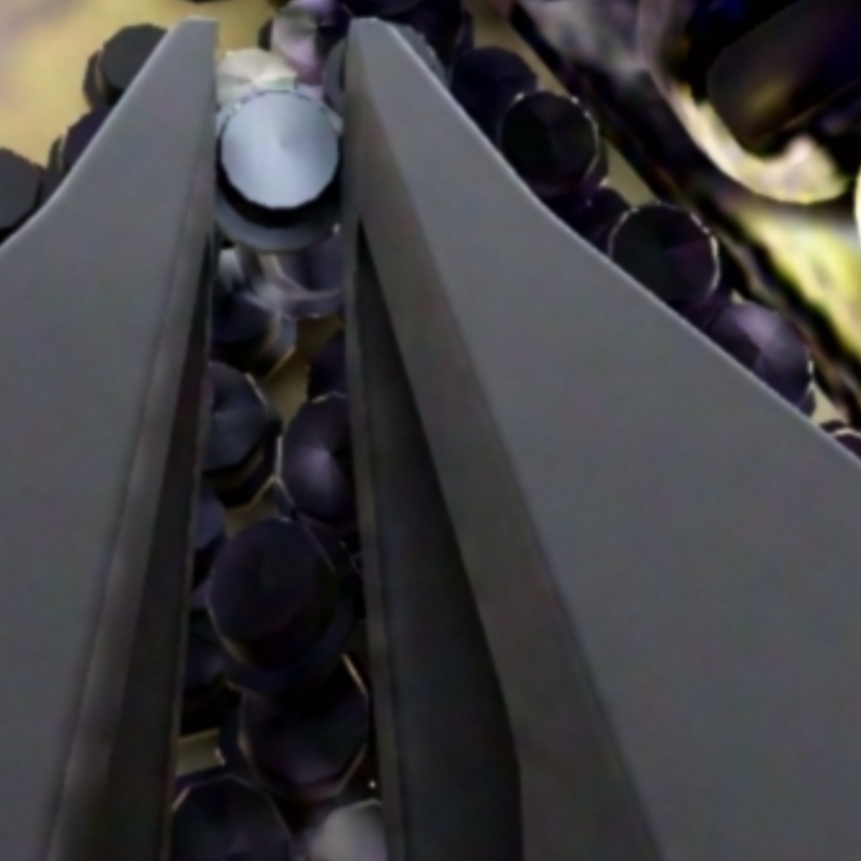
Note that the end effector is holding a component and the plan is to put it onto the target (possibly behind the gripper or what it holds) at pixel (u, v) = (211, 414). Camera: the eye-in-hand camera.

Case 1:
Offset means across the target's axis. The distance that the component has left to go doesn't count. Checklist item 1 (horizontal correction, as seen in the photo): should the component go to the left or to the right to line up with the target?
Left
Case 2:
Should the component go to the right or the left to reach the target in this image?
The left
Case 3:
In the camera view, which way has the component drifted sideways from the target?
To the right
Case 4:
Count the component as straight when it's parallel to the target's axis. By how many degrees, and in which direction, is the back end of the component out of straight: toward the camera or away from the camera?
12.7°, toward the camera
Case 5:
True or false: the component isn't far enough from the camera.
False
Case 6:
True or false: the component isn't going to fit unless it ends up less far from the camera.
True
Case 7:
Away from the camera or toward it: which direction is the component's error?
Away from the camera.
